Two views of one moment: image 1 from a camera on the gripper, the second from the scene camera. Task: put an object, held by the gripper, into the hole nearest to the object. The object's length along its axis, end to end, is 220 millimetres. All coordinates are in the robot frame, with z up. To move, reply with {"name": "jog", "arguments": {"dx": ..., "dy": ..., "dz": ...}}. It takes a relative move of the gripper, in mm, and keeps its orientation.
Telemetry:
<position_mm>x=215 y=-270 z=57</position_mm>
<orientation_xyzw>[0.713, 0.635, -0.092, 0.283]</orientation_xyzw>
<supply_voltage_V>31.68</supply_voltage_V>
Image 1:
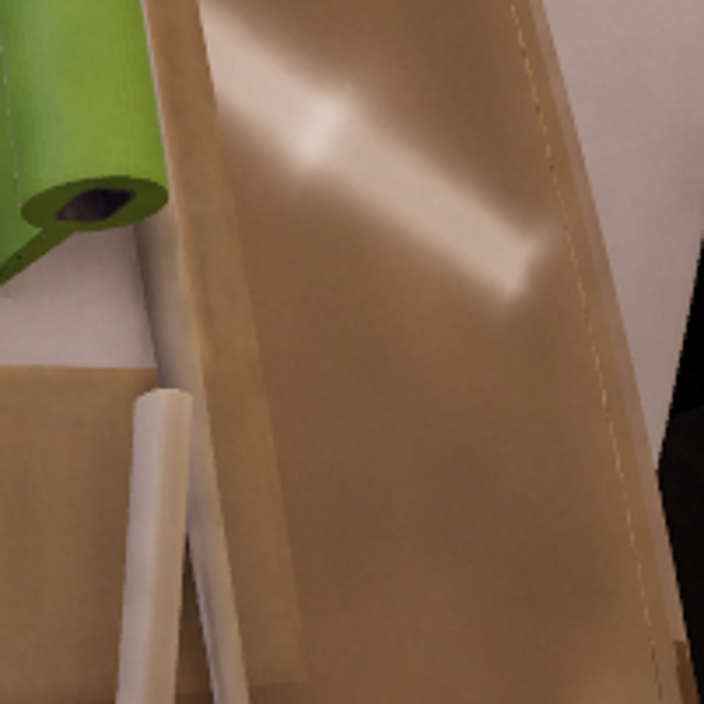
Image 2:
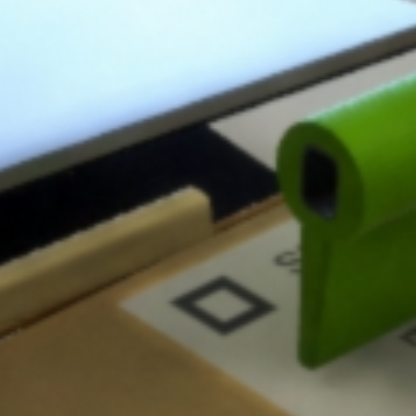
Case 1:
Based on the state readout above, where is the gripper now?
x=215 y=-270 z=57
